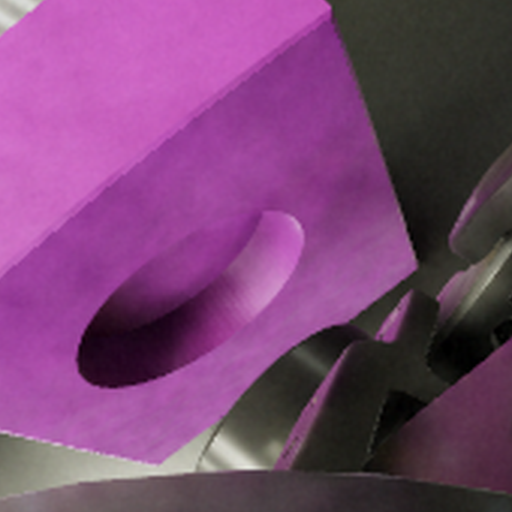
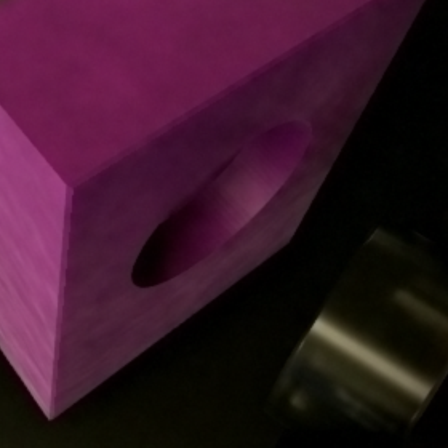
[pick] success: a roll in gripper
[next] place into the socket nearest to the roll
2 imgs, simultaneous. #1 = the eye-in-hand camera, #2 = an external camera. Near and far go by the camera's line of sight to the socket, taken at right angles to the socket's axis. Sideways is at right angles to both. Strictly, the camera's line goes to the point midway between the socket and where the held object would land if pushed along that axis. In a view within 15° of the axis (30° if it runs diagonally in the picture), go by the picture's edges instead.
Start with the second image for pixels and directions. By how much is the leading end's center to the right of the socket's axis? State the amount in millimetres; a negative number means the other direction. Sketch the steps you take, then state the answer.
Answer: Leading end at [324, 311], socket at [224, 206]
Gap along the axis ≈ 29.9 mm
Pushed straight in, it lands at [225, 206]
Its miss has a component of 1.1 px to the right
Scale that way ≈ 4.5 px/mm
Offset = 1.1 / 4.5 = 0.2 mm
Answer: 0.2
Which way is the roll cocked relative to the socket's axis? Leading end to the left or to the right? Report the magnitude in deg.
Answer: 14° left
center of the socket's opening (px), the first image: [193, 305]
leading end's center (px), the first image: [279, 425]
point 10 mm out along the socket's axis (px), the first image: [220, 344]
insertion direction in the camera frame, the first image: [-0.55, -0.77, 0.31]
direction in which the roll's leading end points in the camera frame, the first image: [-0.70, -0.59, 0.41]
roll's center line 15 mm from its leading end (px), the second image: [392, 356]
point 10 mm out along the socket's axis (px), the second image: [255, 240]
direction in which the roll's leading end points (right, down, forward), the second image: [-0.77, -0.48, 0.42]
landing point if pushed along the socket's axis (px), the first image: [195, 304]
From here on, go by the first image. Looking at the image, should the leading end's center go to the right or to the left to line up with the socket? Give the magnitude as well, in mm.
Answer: 0.4 mm left
